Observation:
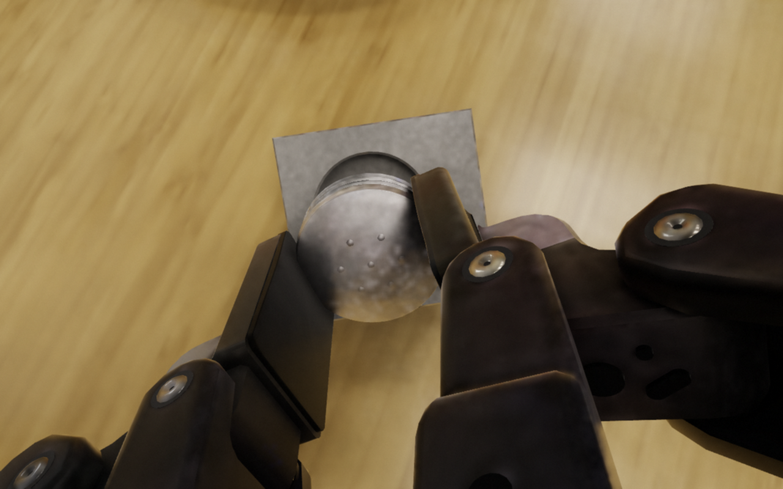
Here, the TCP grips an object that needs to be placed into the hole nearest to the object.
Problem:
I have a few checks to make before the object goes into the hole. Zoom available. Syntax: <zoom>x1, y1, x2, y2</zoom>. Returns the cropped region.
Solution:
<zoom>250, 80, 520, 350</zoom>
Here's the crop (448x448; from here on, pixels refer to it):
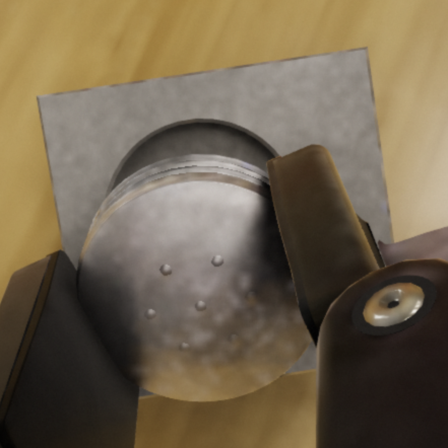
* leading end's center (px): (202, 267)
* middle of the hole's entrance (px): (203, 219)
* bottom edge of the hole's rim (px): (203, 319)
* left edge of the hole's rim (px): (101, 220)
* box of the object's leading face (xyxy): [83, 154, 318, 368]
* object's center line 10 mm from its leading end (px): (201, 303)
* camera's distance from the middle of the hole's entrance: 13.6 cm
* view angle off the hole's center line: 1 deg

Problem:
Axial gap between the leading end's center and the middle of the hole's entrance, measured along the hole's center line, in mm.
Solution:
Unclear from nearly end-on: roughly 26 to 41 mm. A look from the side would settle it.
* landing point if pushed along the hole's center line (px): (201, 254)
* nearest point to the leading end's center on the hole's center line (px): (204, 224)

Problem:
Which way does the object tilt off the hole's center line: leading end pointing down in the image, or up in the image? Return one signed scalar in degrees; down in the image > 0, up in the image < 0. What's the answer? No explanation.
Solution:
-20

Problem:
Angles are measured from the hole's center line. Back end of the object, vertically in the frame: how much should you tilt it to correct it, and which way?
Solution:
20°, up

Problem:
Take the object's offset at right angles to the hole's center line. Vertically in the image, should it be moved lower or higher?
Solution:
Higher
